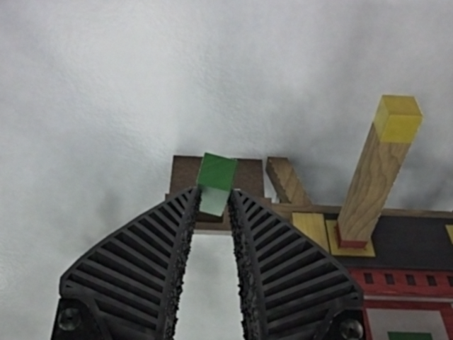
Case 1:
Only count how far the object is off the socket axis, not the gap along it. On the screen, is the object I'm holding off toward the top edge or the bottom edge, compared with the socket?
bottom
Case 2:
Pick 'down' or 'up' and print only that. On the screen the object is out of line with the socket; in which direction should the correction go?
up
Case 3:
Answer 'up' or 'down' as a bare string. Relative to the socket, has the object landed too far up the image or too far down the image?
down
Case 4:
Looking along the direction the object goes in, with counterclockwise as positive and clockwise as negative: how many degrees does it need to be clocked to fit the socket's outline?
12°
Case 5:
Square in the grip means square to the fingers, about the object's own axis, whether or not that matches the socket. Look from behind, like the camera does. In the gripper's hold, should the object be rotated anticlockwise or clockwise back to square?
It should be rotated anticlockwise by 12 degrees.
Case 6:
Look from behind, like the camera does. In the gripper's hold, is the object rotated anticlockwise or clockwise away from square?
It's rotated clockwise by 12 degrees.
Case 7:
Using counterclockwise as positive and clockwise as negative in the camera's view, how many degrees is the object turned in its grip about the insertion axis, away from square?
-12°
